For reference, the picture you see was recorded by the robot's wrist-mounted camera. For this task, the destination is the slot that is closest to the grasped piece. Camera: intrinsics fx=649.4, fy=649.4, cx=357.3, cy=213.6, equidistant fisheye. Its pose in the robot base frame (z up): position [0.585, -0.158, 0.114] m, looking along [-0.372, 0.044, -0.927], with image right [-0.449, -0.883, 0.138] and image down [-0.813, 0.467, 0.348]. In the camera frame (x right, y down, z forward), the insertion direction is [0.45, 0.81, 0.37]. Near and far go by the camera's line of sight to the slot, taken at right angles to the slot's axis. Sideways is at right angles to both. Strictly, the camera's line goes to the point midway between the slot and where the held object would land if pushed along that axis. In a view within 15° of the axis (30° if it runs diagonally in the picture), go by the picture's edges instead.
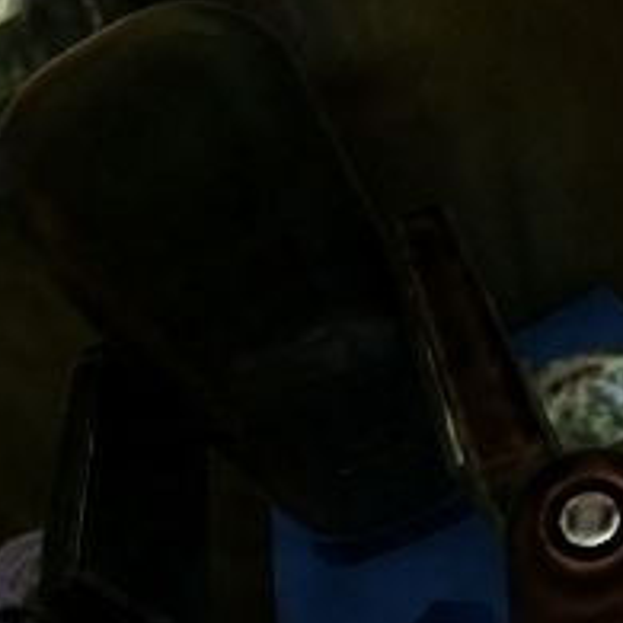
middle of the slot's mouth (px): (407, 505)
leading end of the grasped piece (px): (405, 502)
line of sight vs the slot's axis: 44°
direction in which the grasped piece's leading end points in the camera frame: [0.38, 0.73, 0.56]
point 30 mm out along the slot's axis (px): (329, 397)
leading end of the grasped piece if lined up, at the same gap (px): (405, 502)
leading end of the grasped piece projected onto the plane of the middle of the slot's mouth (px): (407, 505)
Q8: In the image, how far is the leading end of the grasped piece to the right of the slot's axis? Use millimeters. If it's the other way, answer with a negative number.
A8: 0.0
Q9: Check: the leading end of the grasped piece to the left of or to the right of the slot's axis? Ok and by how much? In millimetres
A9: 0.0 mm
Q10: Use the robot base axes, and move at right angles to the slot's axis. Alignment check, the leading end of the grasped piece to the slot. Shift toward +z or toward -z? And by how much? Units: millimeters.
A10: 0.0 mm
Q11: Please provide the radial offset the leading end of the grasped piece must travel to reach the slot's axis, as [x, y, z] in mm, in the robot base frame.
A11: [0.0, 0.0, 0.0]
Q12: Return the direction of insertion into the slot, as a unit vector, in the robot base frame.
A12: [-1.00, 0.00, 0.00]
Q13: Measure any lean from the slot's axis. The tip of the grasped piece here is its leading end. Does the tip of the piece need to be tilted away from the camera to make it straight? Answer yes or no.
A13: no
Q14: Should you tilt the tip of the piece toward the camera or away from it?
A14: toward
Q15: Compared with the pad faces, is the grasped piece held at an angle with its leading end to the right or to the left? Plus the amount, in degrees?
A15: 0°
